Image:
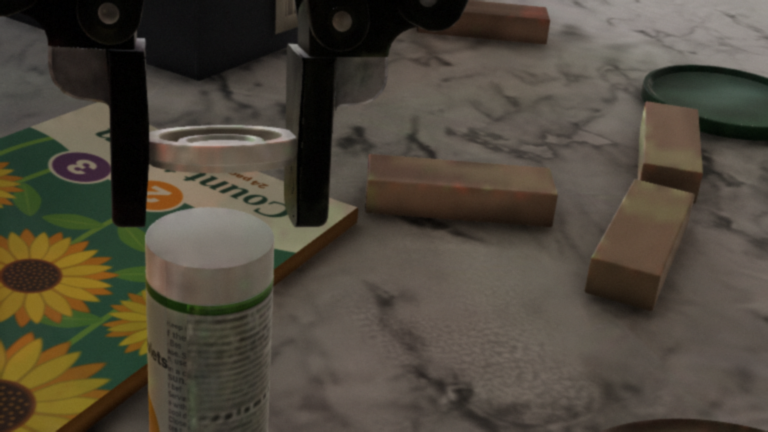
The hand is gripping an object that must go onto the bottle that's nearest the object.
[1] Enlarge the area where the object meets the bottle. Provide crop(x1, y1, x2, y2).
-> crop(100, 90, 340, 330)
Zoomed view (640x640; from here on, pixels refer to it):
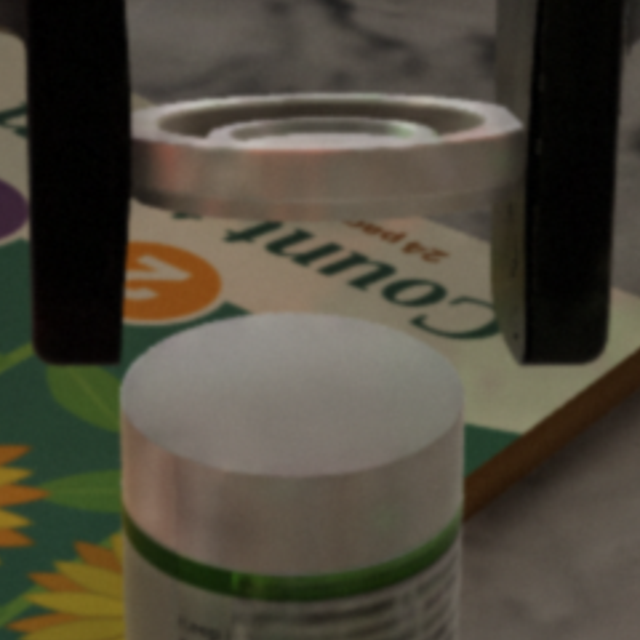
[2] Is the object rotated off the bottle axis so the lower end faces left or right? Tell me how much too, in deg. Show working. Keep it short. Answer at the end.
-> Lower end at (323, 190)
10 mm back along its center line: (321, 68)
If it were straight, that would be at (326, 77)
The difference has a component of 4.3 px left
At about 12.58 px/mm, that's 4.3 / 12.58 = 0.3 mm
Its top leans asin(0.3 / 10) = 2° that way, so its lower end points right
Answer: Right, 2°
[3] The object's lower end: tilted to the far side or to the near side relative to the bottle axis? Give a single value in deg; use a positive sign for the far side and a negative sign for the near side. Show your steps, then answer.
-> If it were straight, the object would be seen about 64° from end-on
It's seen about 81° from end-on
Its top leans 81 - 64 = 17° to the far side, so its lower end points to the near side
Answer: -17
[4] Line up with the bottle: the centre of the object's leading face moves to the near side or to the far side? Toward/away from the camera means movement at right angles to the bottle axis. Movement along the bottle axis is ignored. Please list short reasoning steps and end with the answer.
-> Lower end at (323, 190), bottle at (294, 389)
Gap along the axis ≈ 19.8 mm
Pushed straight on, it lands at (320, 402)
Its miss has a component of 12.2 px to the near side
Scale that way ≈ 5.81 px/mm
Offset = 12.2 / 5.81 = 2.1 mm
Answer: Far side
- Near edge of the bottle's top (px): (292, 478)
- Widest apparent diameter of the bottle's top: 347 px
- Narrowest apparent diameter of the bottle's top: 167 px
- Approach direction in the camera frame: [-0.08, 0.88, 0.47]
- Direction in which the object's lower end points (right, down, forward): [-0.01, 0.98, 0.21]
